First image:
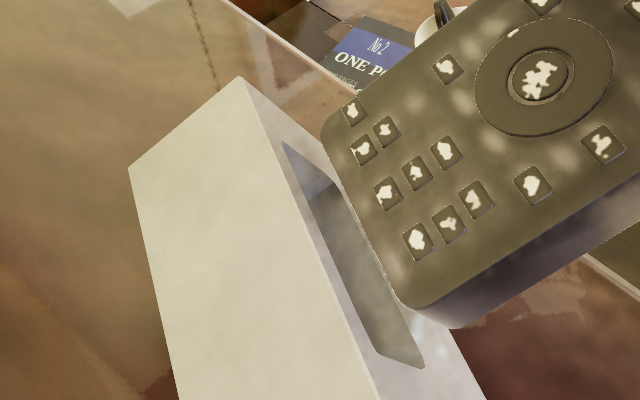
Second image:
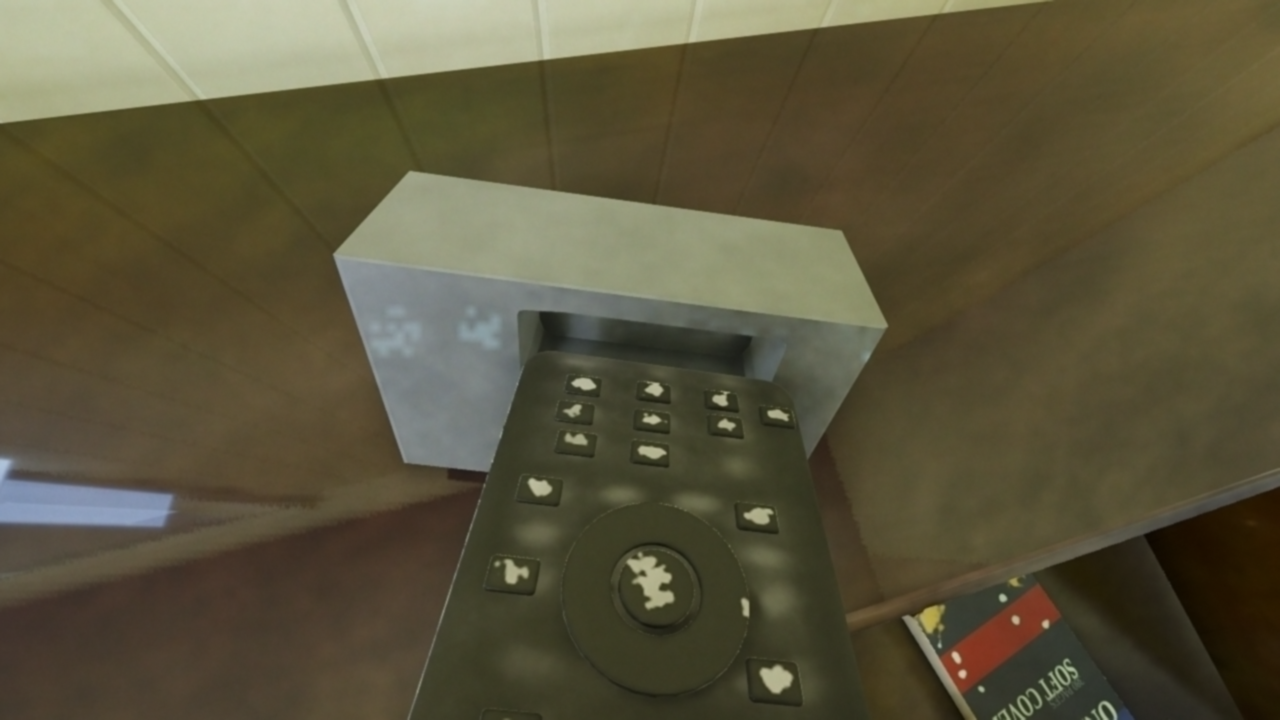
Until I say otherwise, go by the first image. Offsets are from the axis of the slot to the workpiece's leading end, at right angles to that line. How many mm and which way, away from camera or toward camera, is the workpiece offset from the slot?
3.0 mm away from the camera.
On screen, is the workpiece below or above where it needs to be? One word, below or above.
above
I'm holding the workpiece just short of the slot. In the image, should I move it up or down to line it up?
down
